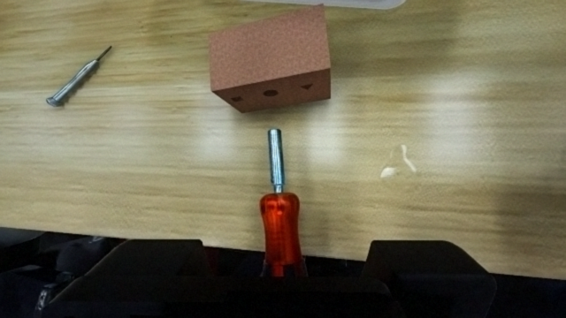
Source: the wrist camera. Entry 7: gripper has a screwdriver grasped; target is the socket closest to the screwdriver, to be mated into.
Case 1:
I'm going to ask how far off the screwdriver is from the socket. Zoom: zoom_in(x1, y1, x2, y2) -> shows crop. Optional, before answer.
zoom_in(230, 70, 350, 190)
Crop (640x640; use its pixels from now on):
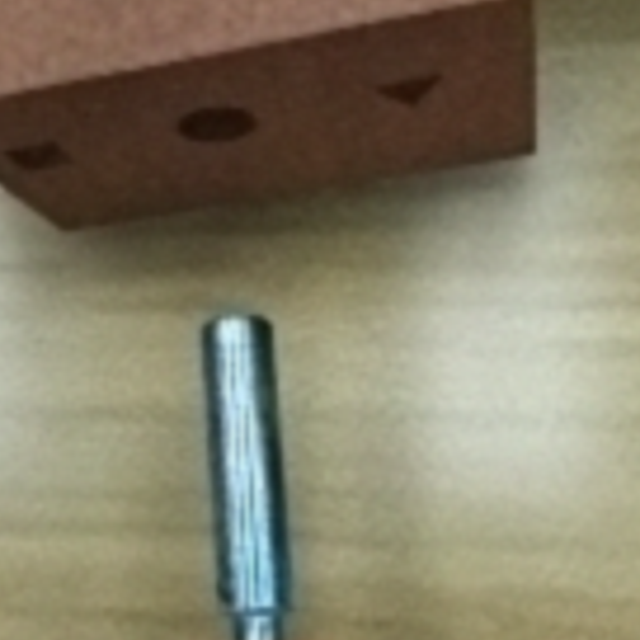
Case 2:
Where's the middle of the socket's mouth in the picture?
(217, 125)
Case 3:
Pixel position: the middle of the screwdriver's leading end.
(236, 326)
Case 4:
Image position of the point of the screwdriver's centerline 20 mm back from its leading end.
(246, 464)
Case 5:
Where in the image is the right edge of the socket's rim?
(257, 122)
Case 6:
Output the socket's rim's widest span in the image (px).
81
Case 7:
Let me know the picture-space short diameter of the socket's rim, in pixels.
35
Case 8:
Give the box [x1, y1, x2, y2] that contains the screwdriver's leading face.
[199, 313, 272, 338]
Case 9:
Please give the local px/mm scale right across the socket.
7.1
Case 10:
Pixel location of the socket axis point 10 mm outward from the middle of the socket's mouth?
(222, 193)
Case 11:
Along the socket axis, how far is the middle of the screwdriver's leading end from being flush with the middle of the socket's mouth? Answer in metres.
0.028 m
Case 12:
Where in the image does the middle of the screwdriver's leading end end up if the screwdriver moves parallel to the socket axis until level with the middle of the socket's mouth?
(220, 134)
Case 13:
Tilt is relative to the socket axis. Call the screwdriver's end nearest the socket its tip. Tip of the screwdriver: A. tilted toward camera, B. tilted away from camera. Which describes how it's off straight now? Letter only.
B
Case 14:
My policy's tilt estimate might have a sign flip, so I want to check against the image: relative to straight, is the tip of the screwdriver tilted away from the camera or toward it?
The tip is tilted away from the camera.
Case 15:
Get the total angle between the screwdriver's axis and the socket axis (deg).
5
